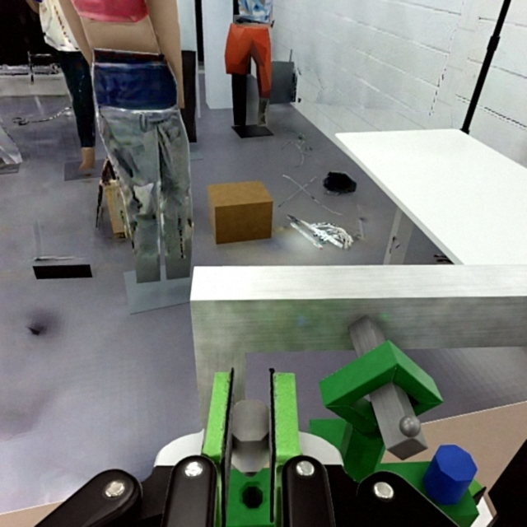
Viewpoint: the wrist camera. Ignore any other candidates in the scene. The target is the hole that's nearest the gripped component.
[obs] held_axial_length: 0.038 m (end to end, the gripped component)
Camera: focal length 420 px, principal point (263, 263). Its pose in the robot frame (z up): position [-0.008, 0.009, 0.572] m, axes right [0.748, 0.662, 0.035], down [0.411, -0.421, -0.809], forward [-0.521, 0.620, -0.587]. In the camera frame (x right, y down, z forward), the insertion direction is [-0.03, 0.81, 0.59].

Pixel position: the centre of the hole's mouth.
(252, 495)
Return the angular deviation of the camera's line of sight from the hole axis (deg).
25°
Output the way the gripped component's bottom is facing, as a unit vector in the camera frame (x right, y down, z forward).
[-0.02, 0.79, 0.61]
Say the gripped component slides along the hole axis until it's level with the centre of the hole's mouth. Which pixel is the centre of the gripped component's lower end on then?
(248, 499)
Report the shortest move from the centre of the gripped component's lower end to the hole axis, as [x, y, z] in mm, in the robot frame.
[0.3, 2.4, 0.0]
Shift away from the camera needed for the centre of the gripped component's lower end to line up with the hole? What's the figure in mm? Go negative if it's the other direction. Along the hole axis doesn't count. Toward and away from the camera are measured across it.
2
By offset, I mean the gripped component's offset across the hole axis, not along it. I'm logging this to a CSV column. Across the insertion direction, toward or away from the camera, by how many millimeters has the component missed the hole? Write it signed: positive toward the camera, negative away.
2
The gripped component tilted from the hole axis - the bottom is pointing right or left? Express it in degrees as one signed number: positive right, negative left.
1
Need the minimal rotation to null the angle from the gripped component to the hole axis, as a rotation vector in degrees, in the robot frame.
[-2, -1, 0]
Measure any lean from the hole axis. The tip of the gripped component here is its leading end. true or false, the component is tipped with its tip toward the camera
false
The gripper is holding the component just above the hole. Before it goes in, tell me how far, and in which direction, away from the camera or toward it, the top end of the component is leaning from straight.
2 degrees, toward the camera
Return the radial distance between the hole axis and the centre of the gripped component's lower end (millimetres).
2 mm
